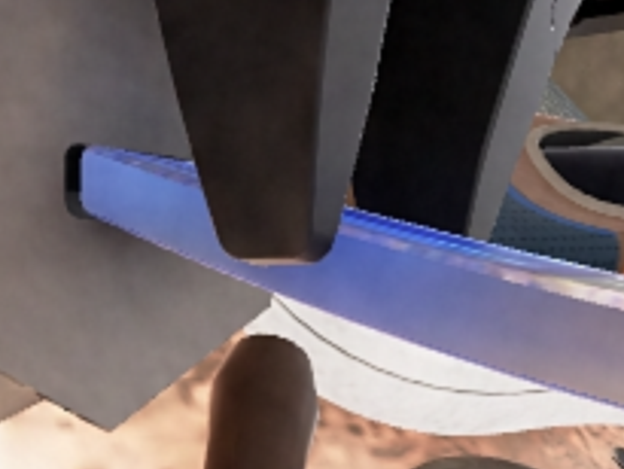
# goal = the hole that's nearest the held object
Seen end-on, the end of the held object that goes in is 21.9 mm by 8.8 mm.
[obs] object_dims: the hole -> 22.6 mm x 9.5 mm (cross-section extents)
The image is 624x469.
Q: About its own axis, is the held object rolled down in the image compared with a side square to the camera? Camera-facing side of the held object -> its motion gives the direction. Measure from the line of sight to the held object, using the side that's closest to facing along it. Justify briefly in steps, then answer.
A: Across its leading end, its midline runs from (132, 216) to (143, 154)
Square to the camera, that would run from (128, 215) to (147, 155)
So it's rolled about 9° down in the image
Answer: yes

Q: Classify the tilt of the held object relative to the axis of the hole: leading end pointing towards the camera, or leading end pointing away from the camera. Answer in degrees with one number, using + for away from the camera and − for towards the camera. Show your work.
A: If it were straight, the held object would be seen about 34° from end-on
It's seen about 36° from end-on
Its rear end leans 36 - 34 = 2° away from the camera, so its leading end points towards the camera
Answer: -2

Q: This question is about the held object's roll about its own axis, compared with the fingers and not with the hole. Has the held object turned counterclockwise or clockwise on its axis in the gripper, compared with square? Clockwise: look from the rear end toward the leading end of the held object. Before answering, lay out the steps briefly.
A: Across its leading end, its midline runs from (132, 216) to (143, 154)
Square in the fingers, that would run from (128, 215) to (147, 155)
So it's rolled about 9° counterclockwise
Answer: counterclockwise

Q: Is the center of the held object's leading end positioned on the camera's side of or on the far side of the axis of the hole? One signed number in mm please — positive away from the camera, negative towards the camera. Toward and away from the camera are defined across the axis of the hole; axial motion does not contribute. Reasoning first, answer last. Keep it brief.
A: Leading end at (137, 185), hole at (131, 186)
Gap along the axis ≈ 1.2 mm
Pushed straight in, it lands at (133, 183)
Its miss has a component of 0.5 px away from the camera
Scale that way ≈ 5.92 px/mm
Offset = 0.5 / 5.92 = 0.1 mm
Answer: 0.1

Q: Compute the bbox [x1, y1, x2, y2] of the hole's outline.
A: [64, 144, 192, 224]

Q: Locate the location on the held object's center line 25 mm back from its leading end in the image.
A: (257, 227)

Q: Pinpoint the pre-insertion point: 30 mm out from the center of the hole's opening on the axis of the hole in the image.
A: (274, 235)

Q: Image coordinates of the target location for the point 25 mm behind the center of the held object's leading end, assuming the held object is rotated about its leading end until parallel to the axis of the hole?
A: (254, 224)

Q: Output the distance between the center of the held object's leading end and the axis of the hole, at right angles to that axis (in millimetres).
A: 0.5 mm
